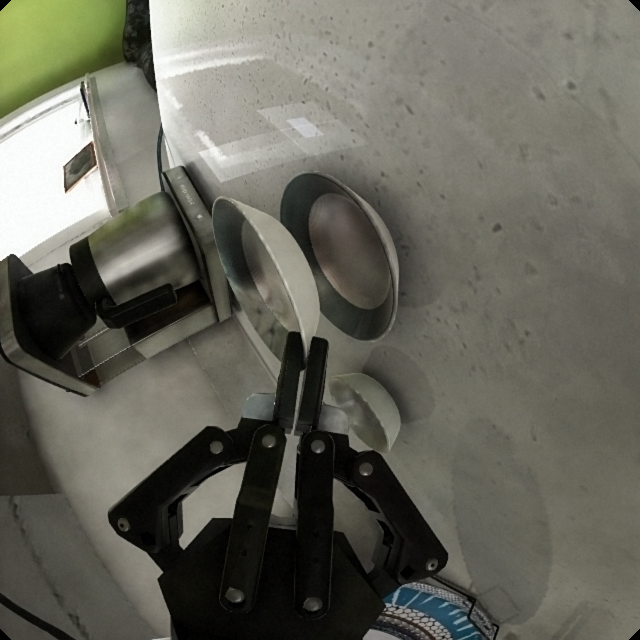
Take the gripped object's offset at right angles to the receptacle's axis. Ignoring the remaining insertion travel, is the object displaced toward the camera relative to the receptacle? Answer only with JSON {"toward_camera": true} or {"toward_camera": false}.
{"toward_camera": false}

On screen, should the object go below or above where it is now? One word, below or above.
below

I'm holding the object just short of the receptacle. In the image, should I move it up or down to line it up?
down
